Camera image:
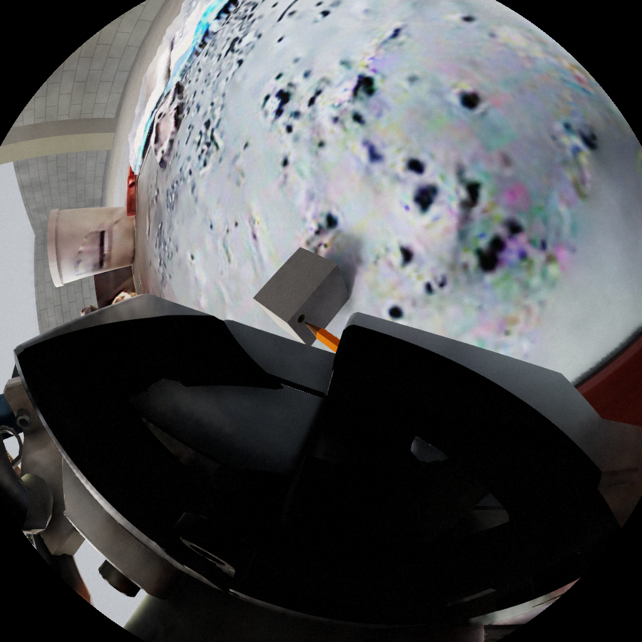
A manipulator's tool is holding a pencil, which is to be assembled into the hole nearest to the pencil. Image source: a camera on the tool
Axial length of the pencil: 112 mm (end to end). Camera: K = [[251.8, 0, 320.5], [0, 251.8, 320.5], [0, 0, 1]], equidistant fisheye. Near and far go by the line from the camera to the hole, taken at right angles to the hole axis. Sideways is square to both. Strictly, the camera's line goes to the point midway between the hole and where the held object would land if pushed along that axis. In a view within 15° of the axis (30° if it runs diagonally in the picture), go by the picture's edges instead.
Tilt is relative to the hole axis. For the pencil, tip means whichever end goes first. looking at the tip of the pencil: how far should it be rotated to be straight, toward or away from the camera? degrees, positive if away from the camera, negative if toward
-14°
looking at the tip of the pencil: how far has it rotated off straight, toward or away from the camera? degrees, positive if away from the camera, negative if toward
+14°
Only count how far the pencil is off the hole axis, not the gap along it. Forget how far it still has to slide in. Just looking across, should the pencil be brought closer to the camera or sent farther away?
closer
